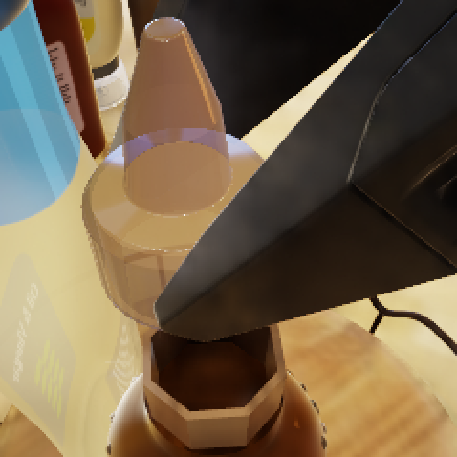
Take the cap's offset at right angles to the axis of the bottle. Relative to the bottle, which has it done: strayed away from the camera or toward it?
away
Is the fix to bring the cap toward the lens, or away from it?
Toward the lens, 17 mm.
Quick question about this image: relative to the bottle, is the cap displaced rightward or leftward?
It's displaced leftward.
